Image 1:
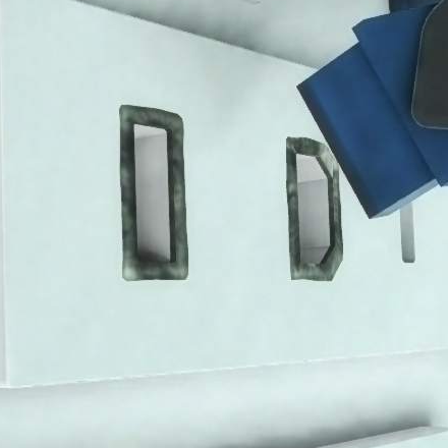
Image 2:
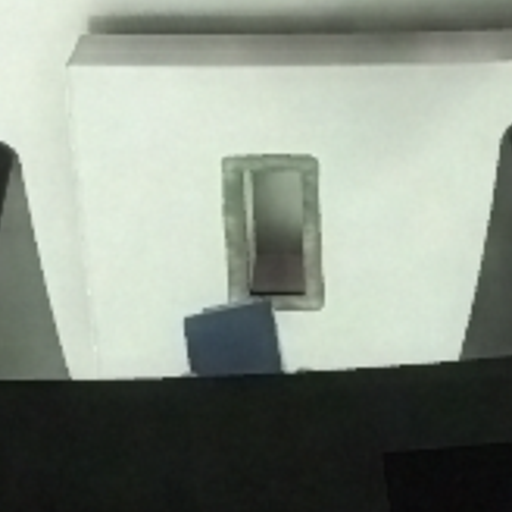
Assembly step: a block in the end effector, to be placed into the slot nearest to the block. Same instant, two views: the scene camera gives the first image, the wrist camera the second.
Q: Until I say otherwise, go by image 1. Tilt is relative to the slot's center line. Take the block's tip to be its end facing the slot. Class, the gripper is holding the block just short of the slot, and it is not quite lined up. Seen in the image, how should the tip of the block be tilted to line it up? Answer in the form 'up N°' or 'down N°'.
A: up 22.7°
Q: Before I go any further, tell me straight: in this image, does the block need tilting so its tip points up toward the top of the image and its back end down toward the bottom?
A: Yes
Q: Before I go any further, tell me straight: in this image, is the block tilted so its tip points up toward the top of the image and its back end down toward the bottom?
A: No
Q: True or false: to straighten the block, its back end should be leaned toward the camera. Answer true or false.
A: true
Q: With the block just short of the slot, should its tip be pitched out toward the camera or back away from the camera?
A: Back away from the camera
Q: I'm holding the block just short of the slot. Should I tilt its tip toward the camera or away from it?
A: Away from the camera.
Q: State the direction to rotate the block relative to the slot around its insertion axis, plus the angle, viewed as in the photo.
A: clockwise, 10.9°
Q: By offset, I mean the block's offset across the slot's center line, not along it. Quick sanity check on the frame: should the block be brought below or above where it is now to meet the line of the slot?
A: Below
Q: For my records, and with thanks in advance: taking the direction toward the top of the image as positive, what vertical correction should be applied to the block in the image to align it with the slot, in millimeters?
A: -1.6 mm
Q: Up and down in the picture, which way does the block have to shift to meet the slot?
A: Down
